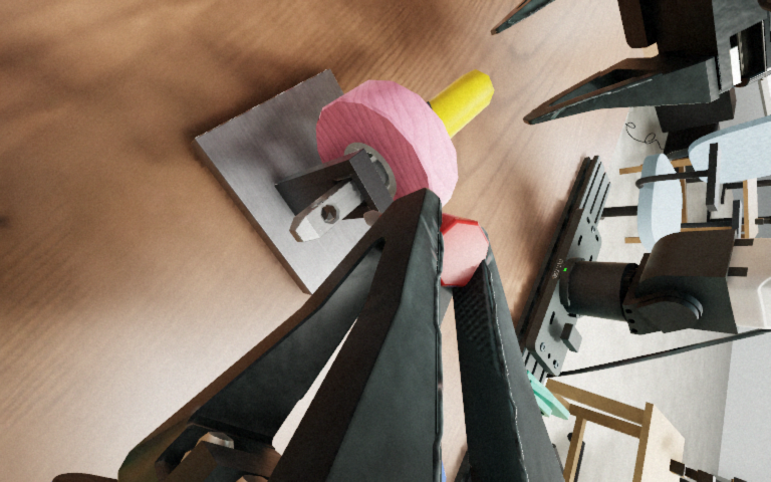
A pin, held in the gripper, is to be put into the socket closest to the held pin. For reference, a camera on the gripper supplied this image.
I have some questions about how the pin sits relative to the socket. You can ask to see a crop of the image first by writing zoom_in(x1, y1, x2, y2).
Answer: zoom_in(300, 150, 410, 260)
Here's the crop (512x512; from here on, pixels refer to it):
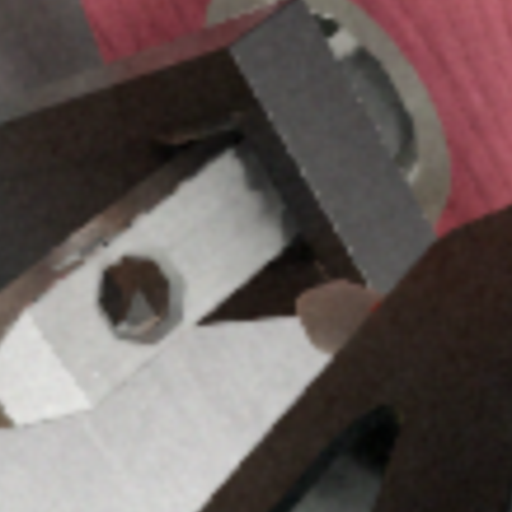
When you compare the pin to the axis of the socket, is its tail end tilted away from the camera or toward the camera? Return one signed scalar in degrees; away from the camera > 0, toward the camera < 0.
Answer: -16
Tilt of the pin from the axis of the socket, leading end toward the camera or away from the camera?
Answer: Away
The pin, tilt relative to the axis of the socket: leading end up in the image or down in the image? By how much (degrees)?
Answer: Up, 10°
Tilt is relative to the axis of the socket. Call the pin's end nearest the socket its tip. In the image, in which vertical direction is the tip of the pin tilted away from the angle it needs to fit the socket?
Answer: Up
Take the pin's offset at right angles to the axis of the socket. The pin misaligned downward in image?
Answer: Yes
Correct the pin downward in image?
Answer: No
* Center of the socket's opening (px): (140,293)
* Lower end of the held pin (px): (309,306)
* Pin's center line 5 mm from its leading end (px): (334,316)
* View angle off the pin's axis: 23°
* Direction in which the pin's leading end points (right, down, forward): [-0.41, -0.21, 0.89]
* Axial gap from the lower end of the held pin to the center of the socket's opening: 25 mm
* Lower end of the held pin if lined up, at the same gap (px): (306,271)
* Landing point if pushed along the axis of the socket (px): (143,323)
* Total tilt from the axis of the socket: 19°
